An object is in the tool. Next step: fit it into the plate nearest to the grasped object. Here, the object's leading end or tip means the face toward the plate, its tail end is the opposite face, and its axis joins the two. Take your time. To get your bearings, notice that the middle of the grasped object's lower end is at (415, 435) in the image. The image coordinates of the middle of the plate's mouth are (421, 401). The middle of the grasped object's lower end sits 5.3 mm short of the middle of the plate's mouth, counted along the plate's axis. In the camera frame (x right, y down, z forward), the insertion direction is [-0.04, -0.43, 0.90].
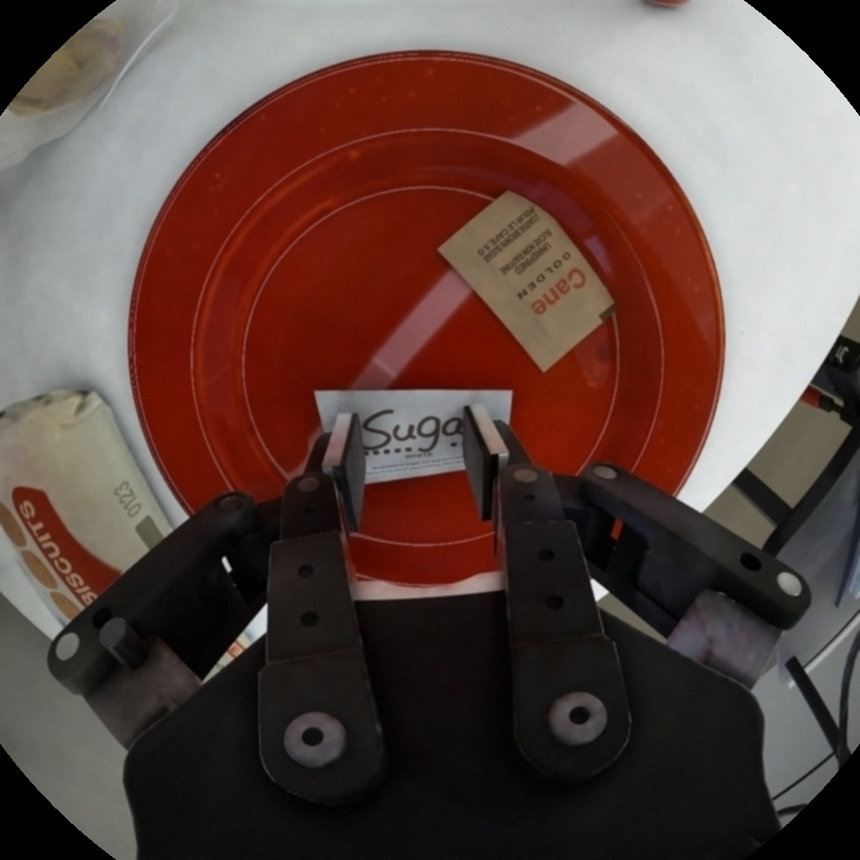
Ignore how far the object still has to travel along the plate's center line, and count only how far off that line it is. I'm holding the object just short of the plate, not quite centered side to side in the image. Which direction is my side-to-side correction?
Rightward.
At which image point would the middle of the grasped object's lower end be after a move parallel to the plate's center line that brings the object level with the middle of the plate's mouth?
(415, 428)
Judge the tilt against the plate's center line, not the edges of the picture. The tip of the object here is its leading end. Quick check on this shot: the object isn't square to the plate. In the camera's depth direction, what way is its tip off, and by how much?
Toward the camera, 12°
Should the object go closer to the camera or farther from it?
Closer
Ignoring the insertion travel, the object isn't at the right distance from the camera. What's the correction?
Bring it closer to the camera.
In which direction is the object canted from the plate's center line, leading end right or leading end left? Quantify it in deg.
1° left
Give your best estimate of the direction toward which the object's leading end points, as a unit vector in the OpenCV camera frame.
[-0.05, -0.61, 0.79]
